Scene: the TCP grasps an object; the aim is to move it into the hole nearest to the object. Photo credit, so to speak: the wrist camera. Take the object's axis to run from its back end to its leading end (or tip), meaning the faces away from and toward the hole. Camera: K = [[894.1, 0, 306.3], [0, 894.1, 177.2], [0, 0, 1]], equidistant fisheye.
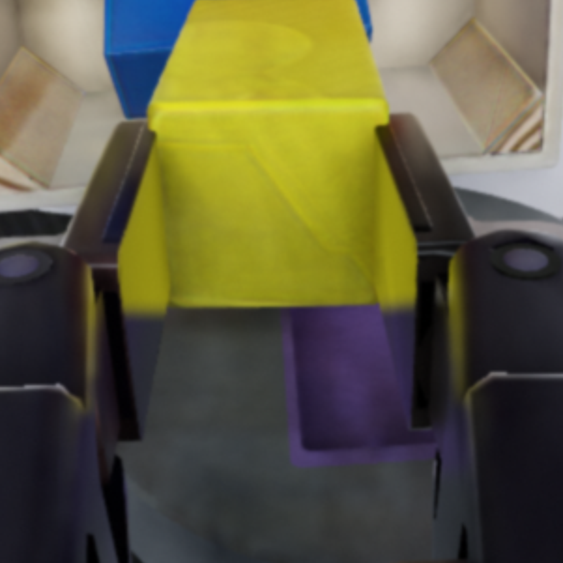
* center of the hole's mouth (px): (384, 323)
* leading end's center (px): (275, 212)
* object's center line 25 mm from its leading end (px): (272, 62)
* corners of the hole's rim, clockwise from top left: (283, 236), (442, 230), (517, 435), (301, 451)
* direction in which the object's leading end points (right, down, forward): [0.01, 0.91, 0.41]
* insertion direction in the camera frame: [0.01, 0.89, 0.46]
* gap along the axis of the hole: 25.8 mm
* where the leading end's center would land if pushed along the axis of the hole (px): (279, 340)
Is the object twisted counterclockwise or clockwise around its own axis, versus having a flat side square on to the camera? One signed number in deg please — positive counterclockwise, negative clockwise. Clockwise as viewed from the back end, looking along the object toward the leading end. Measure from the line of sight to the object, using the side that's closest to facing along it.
-1
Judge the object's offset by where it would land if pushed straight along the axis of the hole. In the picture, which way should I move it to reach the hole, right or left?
right
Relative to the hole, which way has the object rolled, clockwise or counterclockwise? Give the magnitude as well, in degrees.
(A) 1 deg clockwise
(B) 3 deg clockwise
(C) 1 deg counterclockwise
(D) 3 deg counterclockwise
B
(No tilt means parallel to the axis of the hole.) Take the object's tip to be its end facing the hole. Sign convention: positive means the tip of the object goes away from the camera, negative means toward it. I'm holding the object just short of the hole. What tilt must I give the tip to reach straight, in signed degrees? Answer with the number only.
3
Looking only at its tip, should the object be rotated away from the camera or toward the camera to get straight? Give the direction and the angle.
Away from the camera, 3°
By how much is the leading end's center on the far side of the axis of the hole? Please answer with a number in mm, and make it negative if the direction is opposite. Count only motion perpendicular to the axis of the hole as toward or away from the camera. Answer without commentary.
-5.4
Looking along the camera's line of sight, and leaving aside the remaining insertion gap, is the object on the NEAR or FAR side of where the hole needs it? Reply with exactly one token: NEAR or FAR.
NEAR
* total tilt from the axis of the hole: 3 deg
